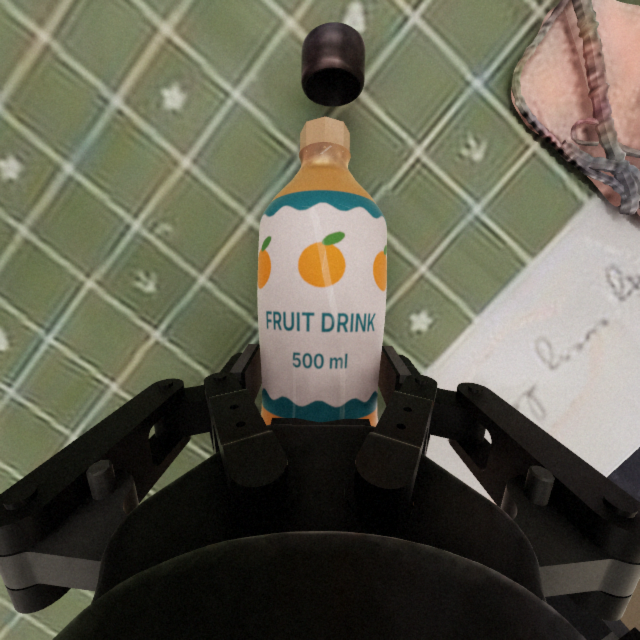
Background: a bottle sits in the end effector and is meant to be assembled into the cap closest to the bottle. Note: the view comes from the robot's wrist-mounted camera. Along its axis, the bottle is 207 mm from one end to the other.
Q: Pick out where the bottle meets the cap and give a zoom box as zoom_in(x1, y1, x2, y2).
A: zoom_in(200, 30, 530, 360)
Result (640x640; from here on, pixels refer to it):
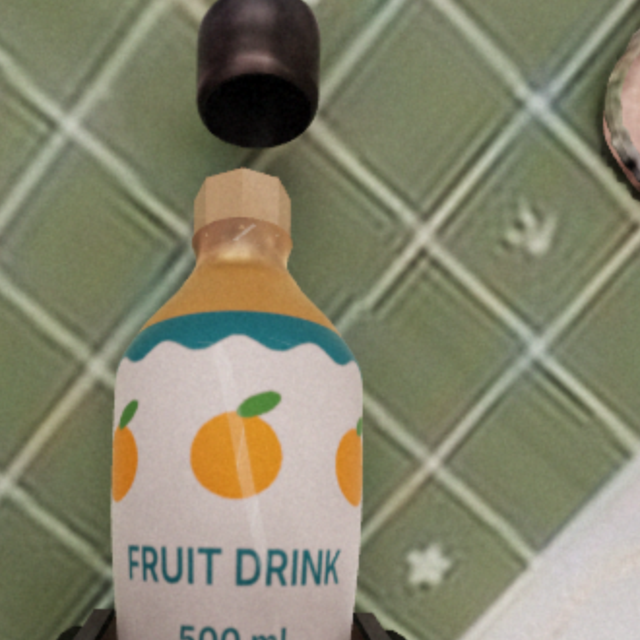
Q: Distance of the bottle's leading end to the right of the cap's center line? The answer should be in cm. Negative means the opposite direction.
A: -0.33
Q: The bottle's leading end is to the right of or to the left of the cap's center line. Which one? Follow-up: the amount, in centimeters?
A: 0.33 cm left
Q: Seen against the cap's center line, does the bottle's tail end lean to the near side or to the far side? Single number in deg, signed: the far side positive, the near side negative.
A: -5.4
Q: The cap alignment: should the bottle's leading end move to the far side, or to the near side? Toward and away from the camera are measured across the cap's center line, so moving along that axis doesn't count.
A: Near side
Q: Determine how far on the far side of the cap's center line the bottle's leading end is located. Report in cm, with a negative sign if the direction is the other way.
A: +0.47
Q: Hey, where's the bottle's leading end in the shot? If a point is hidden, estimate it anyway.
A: (242, 200)
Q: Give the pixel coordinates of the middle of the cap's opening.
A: (257, 114)
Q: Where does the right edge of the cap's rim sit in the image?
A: (311, 115)
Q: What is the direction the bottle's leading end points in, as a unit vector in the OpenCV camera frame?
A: [0.02, -1.00, -0.04]
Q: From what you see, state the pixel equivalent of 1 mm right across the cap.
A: 4.1
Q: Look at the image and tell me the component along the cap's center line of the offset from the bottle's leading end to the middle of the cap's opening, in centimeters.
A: 1.72
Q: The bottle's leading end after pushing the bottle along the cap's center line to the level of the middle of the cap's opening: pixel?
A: (244, 127)
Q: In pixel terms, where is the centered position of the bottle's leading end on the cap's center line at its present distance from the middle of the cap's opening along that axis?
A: (255, 190)
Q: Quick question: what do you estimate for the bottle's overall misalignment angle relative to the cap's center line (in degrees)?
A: 5.4
